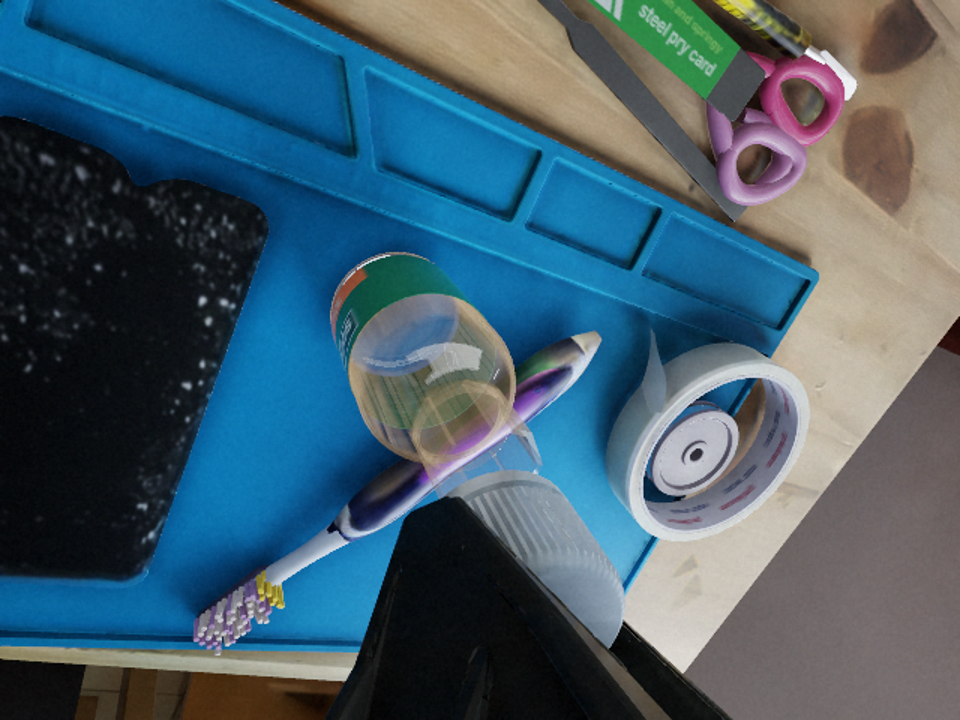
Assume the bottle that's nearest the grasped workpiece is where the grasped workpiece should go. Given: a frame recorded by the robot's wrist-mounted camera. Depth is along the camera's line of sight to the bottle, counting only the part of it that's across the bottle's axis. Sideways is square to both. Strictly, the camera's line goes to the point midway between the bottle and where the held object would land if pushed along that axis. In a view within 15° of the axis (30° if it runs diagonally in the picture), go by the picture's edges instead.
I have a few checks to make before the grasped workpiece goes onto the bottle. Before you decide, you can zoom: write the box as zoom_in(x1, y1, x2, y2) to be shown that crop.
zoom_in(310, 370, 660, 720)
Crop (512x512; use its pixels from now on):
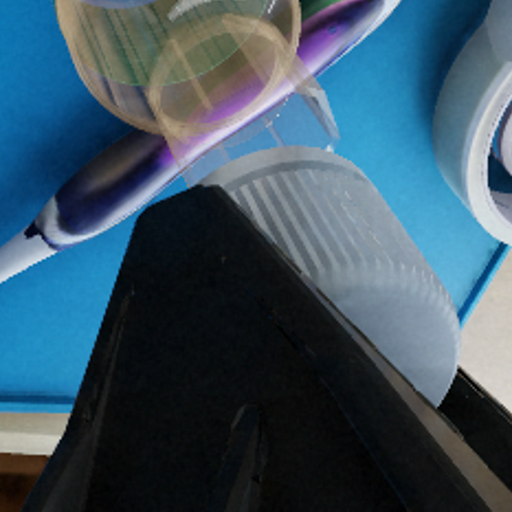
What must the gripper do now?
Swing the grasped workpiece's back end 3° away from the camera, pivoting on its leading end. Shift the grasped workpiece 5.8 mm right and 5.2 mm away from the camera. Then push it straight on.
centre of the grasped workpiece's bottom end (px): [268, 249]
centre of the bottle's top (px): [261, 150]
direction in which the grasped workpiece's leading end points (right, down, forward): [-0.31, -0.41, 0.86]
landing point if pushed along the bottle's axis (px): [215, 147]
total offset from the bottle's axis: 7.9 mm
